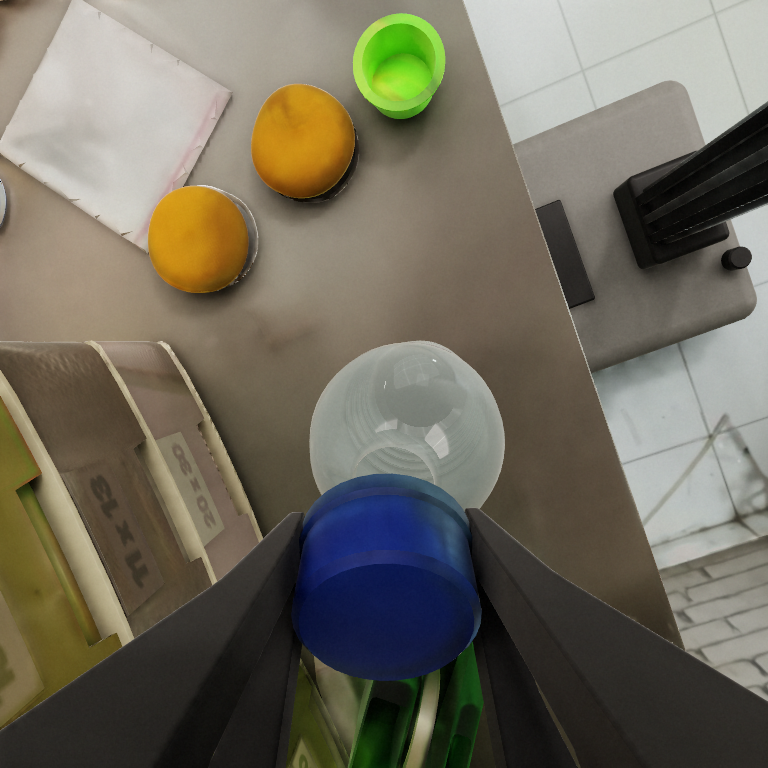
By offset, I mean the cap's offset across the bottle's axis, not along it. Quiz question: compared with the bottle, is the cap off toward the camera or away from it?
Toward it
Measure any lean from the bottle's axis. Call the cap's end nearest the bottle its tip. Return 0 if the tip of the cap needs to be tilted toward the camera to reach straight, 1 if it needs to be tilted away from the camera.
1
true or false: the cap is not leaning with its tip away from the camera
true
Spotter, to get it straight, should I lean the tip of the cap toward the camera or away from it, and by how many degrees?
Away from the camera, 21.1°
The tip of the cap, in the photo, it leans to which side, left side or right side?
left
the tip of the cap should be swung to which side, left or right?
right
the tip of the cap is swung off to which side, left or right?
left
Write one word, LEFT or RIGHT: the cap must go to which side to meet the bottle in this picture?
LEFT
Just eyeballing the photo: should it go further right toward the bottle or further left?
It should go further left.
